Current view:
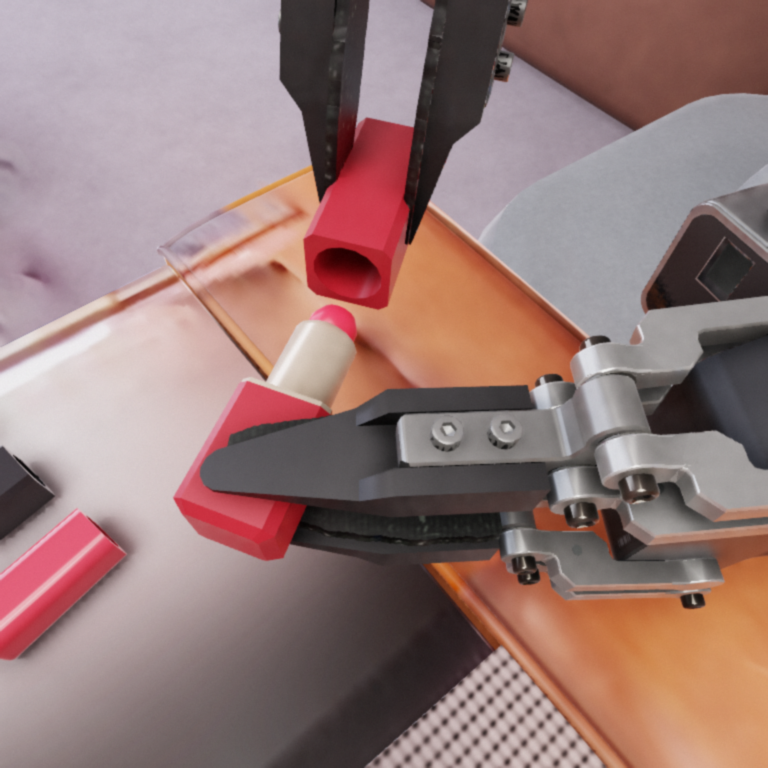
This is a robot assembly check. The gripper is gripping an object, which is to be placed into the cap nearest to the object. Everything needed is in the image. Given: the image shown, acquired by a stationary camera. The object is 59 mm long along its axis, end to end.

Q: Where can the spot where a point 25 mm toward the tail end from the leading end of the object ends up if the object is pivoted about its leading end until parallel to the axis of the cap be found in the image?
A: (307, 397)
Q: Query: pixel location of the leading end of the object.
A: (340, 312)
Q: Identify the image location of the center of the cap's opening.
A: (347, 274)
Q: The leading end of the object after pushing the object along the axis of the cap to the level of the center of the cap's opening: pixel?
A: (346, 299)
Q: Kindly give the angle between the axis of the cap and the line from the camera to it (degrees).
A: 50
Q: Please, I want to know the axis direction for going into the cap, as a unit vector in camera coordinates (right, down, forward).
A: [0.26, -0.82, 0.51]
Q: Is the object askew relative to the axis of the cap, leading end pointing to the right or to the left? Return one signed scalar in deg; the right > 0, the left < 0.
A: +5
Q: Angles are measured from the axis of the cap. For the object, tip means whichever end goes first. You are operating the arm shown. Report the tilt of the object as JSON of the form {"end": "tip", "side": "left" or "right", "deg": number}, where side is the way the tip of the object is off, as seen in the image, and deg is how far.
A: {"end": "tip", "side": "right", "deg": 5}
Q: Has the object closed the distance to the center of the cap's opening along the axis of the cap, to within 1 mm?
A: no
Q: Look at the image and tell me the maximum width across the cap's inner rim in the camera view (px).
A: 71
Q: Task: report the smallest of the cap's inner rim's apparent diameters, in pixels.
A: 46
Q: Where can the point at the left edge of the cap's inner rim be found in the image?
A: (313, 260)
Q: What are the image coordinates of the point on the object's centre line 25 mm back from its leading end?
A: (298, 395)
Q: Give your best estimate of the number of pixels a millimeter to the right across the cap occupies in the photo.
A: 4.3
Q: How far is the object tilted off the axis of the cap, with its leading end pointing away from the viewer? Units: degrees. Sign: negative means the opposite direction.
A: -2
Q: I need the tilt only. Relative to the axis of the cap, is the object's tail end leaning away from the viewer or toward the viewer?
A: away
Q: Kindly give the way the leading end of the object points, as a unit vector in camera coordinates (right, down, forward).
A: [0.34, -0.80, 0.49]
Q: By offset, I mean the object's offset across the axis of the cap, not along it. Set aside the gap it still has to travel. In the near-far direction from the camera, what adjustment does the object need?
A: Move it nearer the camera.
